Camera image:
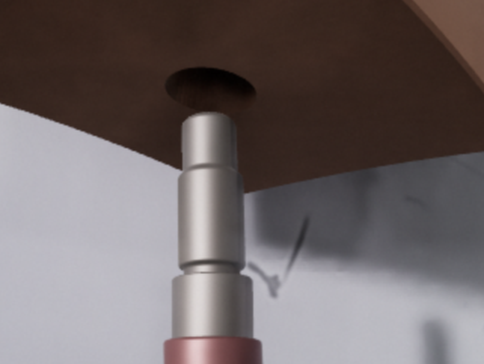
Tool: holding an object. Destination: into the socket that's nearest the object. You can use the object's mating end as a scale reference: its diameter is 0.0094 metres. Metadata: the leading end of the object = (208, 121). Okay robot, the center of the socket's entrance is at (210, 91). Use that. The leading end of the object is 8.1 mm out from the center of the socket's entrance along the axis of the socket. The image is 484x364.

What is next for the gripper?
Swing the object's rear end 9° left, pivoting on its leading end. Move the object 5 mm farther from the camera. Then slide it straight in.
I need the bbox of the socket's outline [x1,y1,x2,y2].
[164, 67, 257, 113]
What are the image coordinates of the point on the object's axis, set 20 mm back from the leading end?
(211, 248)
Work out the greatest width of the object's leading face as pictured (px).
54
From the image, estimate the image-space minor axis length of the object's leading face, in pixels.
23
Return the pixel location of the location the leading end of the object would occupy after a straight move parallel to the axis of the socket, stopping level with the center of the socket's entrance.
(215, 77)
